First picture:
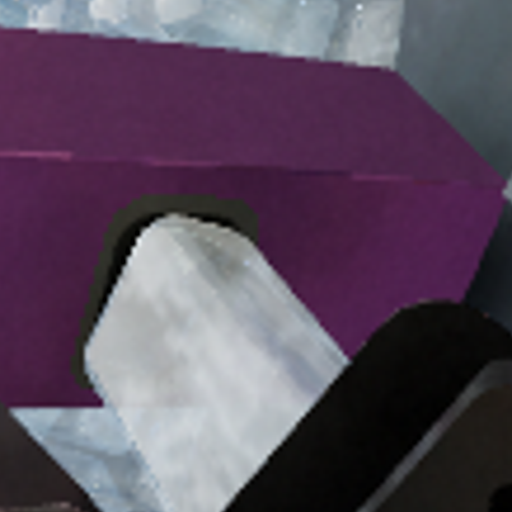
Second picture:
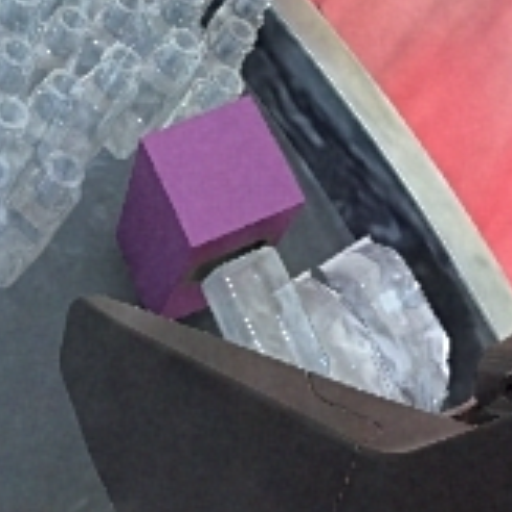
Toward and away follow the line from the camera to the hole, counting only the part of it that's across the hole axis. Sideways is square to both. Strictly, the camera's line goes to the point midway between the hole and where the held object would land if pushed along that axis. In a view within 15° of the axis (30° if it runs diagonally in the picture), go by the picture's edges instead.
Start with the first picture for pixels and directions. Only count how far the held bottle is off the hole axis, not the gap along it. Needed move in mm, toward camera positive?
-2.7 mm
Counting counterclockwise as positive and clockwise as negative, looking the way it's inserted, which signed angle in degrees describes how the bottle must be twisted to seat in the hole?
13°
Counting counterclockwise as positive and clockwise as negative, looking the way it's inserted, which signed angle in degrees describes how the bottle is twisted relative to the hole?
-13°
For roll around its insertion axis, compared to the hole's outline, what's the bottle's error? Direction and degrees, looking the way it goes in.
Clockwise 13°
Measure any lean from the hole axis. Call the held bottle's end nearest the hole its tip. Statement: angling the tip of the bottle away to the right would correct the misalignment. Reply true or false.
true
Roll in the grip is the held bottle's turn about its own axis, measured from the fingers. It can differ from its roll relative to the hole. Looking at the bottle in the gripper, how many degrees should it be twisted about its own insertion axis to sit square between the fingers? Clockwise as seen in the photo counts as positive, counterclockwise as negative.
14°
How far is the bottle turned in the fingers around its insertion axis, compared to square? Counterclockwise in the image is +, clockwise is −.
14°
